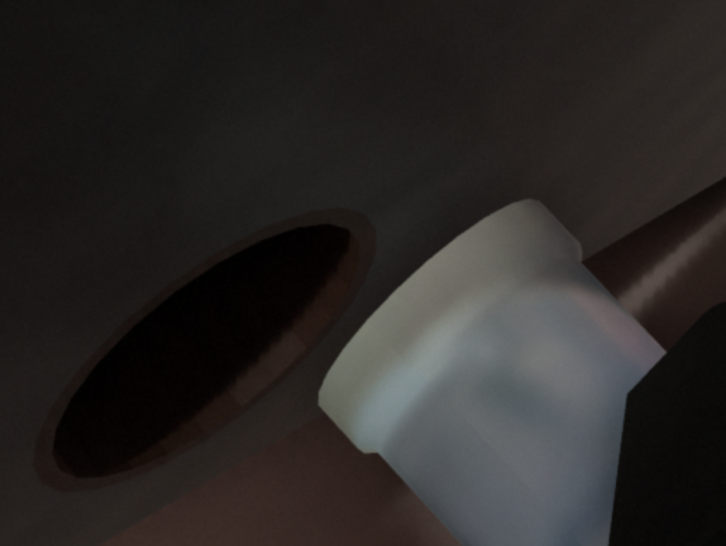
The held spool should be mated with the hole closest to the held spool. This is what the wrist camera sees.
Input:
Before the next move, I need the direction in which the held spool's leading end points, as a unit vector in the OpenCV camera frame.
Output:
[-0.67, -0.73, 0.16]
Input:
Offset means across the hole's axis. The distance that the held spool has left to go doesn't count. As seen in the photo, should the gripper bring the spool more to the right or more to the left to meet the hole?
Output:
It should bring it more to the left.
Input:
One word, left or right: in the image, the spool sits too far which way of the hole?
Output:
right
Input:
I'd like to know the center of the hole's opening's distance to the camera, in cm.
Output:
9.1 cm
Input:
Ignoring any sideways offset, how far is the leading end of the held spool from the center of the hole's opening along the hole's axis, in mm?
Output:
3 mm
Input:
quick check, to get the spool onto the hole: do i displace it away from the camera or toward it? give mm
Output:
toward the camera, 7 mm
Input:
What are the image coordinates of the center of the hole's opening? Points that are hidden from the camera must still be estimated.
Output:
(210, 355)
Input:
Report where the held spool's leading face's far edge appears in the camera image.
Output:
(445, 336)
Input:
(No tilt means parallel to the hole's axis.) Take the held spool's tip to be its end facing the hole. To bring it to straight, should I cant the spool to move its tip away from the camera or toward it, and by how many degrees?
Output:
Tip away from the camera, 4°
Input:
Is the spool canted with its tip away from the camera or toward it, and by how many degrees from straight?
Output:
Tip toward the camera, 4°
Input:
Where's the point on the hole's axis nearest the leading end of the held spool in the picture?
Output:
(246, 400)
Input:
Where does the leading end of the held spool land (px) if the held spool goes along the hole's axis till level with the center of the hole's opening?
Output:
(396, 265)
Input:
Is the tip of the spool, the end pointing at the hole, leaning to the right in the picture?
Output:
No
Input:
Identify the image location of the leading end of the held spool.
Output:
(431, 306)
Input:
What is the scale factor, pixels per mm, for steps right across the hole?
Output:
21.4
